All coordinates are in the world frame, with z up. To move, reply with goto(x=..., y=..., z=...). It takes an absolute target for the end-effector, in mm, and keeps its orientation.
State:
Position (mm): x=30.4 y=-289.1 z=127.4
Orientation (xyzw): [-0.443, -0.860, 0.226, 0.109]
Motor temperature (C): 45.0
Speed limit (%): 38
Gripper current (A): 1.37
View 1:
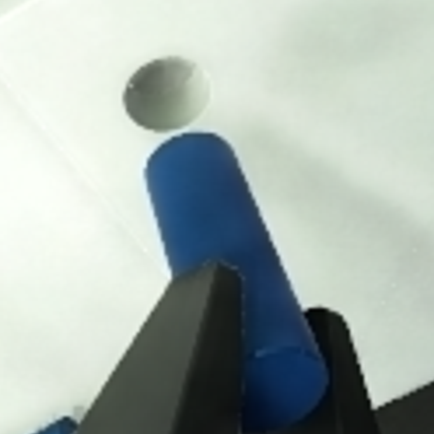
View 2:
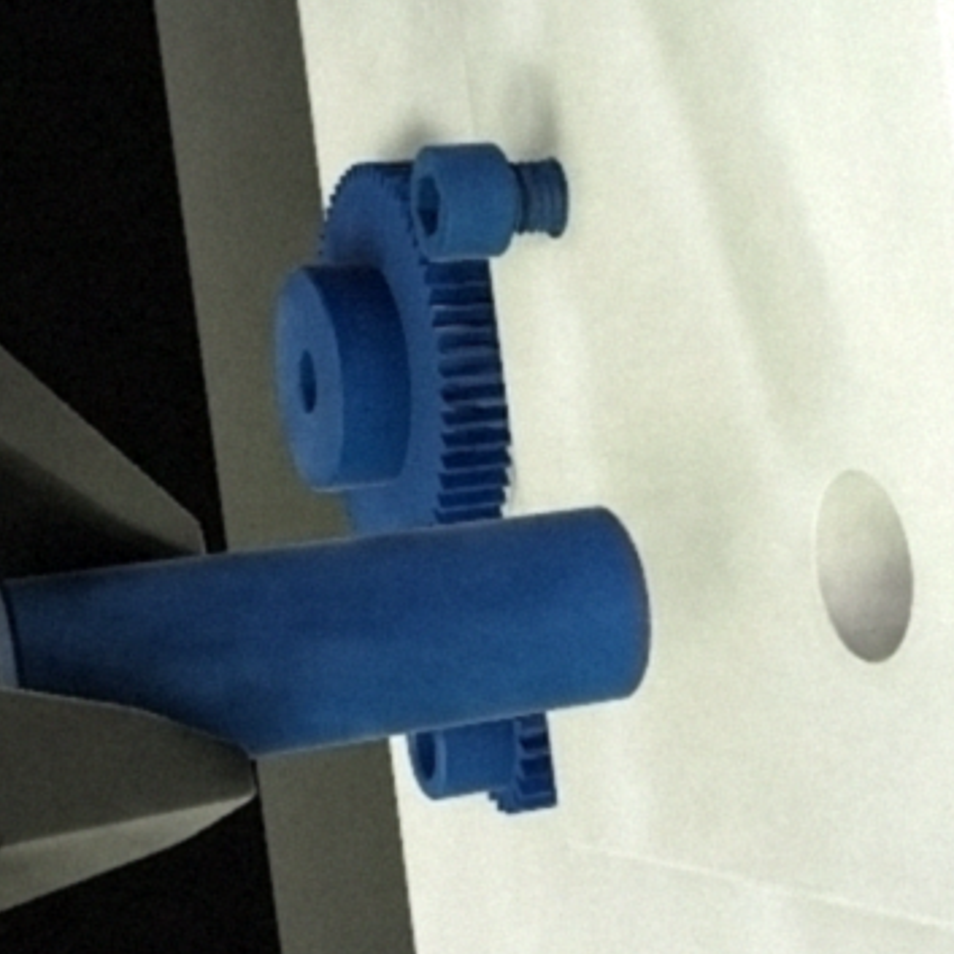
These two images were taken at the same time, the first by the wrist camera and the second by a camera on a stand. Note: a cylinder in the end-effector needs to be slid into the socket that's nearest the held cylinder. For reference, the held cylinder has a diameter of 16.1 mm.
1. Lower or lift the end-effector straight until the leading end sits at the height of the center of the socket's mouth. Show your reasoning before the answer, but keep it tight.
Now at x=30.4 y=-289.1 z=127.4
Move by x=0.0 y=0.0 z=-23.3
x: 30.4 + 0.0 = 30.4
y: -289.1 + 0.0 = -289.1
z: 127.4 - 23.3 = 104.1
Answer: goto(x=30.4, y=-289.1, z=104.1)
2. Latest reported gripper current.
1.37 A
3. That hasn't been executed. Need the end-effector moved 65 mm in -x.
goto(x=-34.6, y=-289.1, z=127.4)
